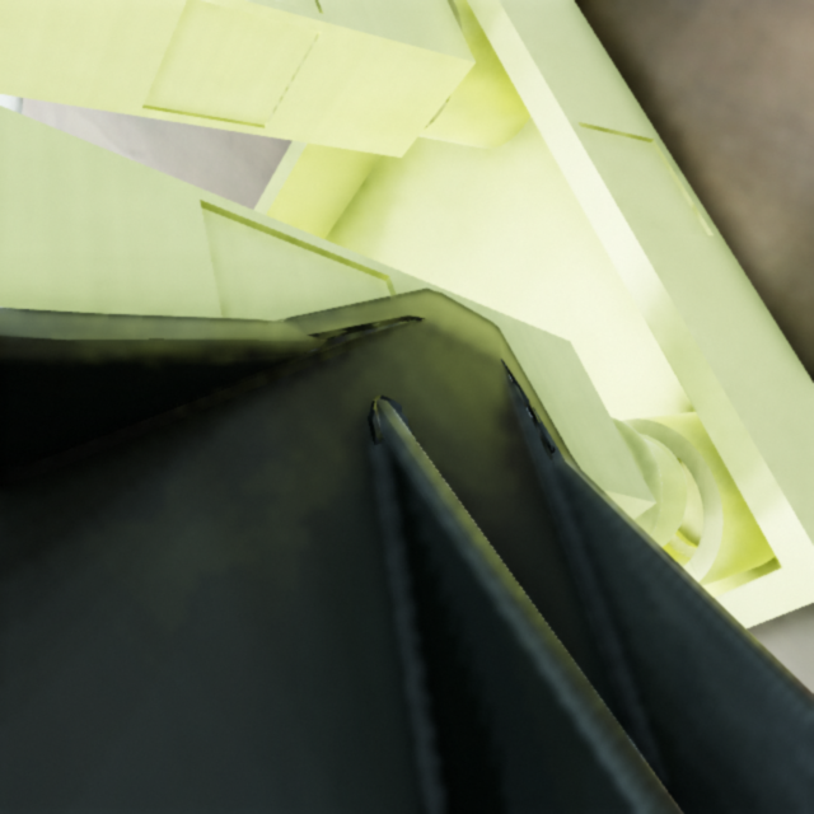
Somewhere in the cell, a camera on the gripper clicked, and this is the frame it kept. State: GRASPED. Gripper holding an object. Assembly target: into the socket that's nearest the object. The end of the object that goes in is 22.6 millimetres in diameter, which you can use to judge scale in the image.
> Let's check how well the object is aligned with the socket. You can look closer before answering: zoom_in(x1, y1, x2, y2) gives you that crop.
zoom_in(514, 360, 814, 660)
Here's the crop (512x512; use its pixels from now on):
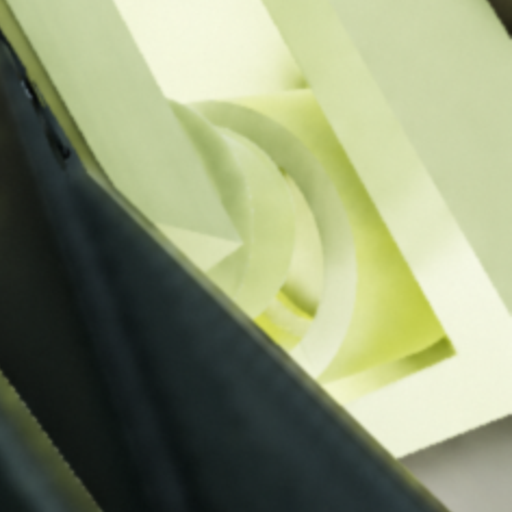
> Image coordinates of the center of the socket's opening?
(216, 252)
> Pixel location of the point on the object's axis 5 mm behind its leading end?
(179, 227)
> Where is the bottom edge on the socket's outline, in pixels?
(248, 372)
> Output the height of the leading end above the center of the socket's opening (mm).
5.4 mm
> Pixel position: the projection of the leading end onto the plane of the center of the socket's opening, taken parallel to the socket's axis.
(240, 227)
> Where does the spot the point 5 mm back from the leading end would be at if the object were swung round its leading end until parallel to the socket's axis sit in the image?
(177, 241)
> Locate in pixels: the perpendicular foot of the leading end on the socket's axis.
(184, 260)
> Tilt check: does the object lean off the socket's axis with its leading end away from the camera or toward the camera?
Away
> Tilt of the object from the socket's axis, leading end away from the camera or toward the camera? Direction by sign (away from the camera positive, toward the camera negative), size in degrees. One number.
6
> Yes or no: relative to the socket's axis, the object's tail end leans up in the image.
Yes
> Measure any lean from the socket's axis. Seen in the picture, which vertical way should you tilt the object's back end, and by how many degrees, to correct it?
Down, 15°
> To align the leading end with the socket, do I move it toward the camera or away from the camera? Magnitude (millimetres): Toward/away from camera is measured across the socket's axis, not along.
Away, 3.8 mm
